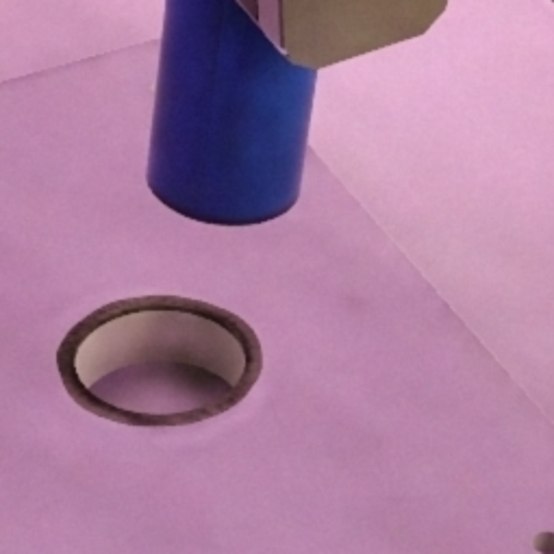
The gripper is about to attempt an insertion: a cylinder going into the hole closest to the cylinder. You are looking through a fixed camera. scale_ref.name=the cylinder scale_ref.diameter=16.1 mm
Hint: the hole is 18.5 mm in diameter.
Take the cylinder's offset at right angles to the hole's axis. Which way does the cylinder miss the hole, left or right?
right

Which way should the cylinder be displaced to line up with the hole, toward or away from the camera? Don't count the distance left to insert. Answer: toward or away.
away

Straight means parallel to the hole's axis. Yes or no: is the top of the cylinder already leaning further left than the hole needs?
no

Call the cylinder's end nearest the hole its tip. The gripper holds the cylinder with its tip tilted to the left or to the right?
The tip is tilted to the left.

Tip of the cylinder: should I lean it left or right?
Right.

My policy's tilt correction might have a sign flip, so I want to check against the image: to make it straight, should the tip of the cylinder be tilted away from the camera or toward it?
The tip should be tilted away from the camera.

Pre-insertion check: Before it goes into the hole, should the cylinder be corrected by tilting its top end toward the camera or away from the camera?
Its top end should be tilted 4° toward the camera.
